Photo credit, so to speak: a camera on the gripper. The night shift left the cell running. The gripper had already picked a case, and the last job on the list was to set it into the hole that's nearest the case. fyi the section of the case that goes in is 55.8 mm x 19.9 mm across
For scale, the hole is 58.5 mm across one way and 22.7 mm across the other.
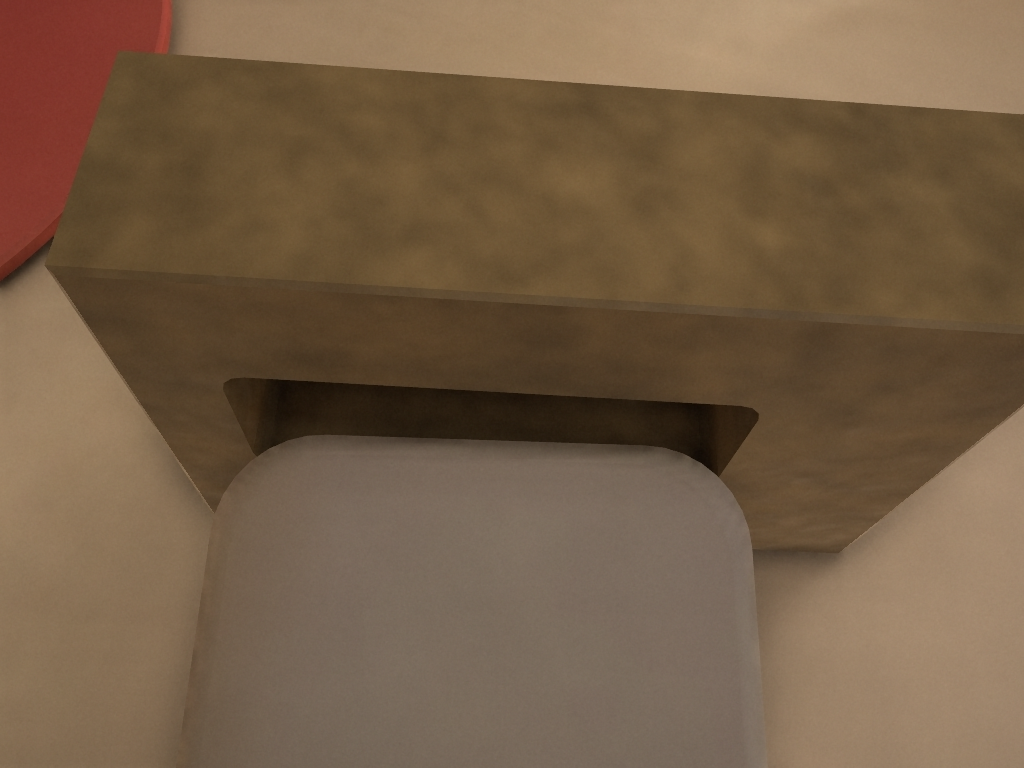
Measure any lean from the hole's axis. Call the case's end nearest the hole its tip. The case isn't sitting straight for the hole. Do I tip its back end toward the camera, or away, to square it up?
Toward
